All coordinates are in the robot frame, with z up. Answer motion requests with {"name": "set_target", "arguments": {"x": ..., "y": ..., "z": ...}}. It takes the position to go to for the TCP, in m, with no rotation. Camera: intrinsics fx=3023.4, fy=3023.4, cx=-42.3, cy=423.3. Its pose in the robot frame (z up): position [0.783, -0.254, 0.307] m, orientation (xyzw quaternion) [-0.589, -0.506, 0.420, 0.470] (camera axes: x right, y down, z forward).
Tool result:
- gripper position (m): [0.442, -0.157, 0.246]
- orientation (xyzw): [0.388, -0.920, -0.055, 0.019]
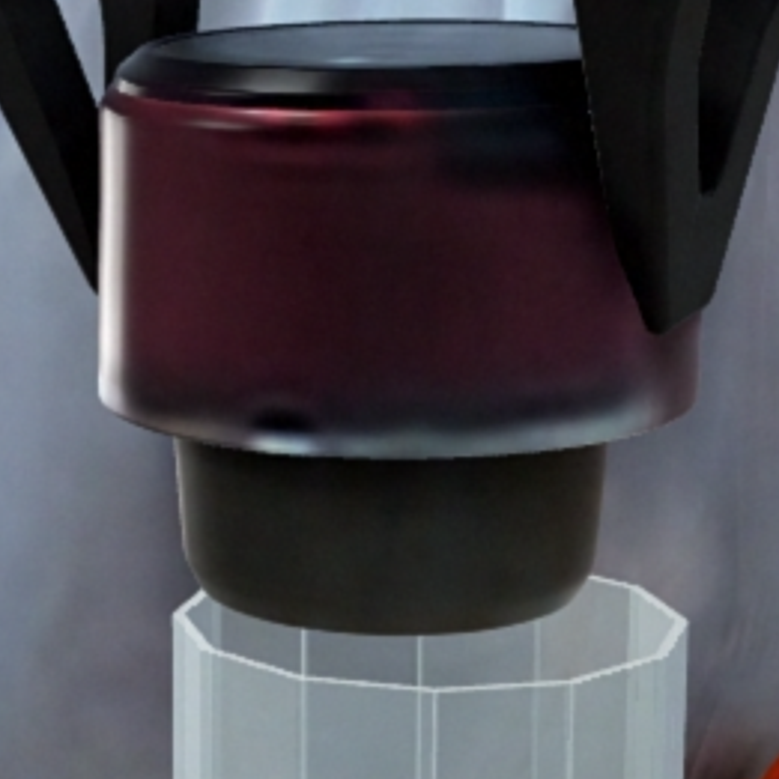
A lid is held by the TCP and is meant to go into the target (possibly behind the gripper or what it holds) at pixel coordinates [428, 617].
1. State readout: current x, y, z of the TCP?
[0.442, -0.157, 0.246]
